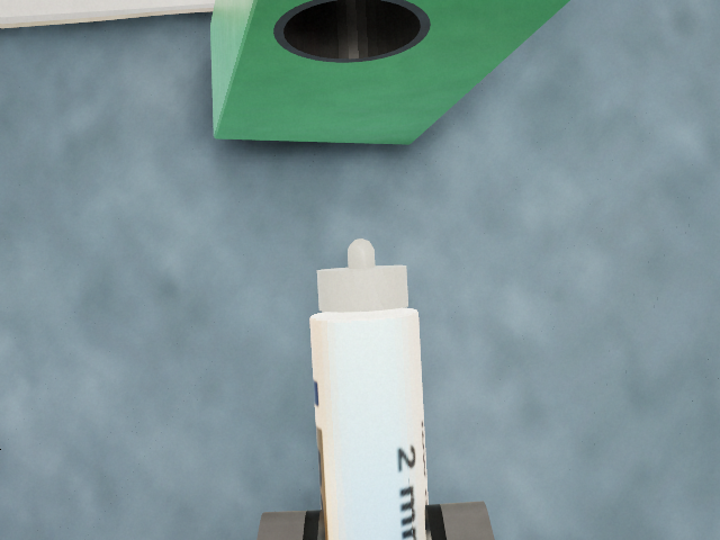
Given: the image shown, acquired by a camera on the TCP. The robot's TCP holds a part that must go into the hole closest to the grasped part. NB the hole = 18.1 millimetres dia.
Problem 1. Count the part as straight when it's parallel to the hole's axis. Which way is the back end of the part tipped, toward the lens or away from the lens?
Away from the lens
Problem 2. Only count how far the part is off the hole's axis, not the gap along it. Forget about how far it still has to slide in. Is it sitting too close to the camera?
Yes
